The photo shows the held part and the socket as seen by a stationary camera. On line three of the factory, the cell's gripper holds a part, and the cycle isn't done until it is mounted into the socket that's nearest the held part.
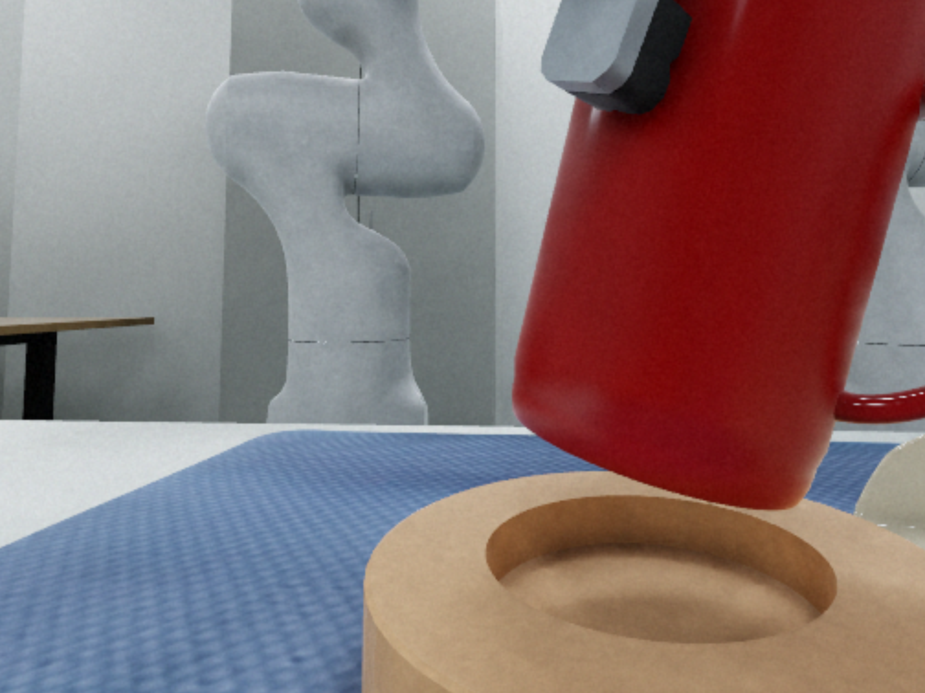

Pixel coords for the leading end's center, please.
[648, 447]
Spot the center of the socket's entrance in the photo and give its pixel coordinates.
[650, 549]
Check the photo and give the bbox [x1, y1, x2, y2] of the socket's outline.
[486, 495, 836, 643]
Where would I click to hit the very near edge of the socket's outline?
[652, 640]
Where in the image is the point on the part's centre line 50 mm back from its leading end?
[704, 222]
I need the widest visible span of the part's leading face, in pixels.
305 px
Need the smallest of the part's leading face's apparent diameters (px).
61 px
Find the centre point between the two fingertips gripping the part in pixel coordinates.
[712, 175]
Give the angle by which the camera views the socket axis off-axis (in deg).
68°
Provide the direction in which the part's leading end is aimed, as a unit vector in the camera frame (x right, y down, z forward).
[-0.25, 0.97, -0.04]
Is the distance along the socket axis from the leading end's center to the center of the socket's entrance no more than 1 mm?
no
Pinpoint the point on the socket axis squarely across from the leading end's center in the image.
[649, 448]
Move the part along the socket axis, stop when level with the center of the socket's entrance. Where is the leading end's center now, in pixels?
[649, 547]
